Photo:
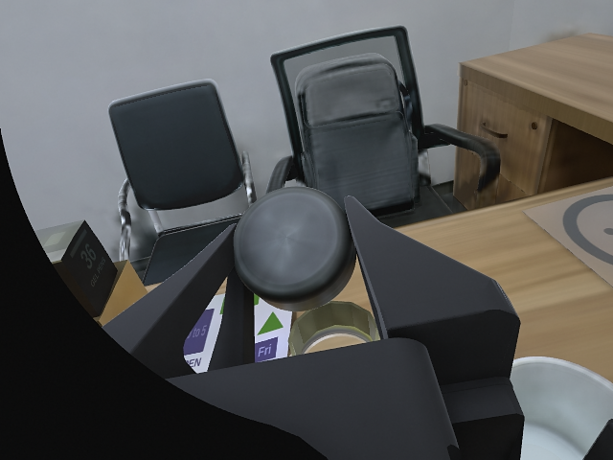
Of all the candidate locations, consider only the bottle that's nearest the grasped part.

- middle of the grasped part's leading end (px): (300, 255)
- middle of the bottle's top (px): (333, 334)
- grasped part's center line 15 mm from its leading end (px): (289, 240)
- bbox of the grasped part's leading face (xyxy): [247, 204, 357, 312]
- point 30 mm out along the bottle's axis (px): (320, 278)
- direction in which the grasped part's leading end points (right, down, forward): [0.23, 0.39, 0.89]
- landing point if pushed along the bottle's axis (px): (314, 311)
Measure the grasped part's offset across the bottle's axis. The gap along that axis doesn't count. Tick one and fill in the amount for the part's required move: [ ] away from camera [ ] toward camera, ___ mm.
Toward camera, 13.8 mm
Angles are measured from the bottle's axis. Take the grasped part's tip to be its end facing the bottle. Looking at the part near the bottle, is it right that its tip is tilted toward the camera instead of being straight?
No
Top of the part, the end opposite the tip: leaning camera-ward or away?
Camera-ward
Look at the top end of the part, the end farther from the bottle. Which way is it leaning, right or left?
Left
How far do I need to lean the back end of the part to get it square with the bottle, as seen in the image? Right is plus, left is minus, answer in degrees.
8°
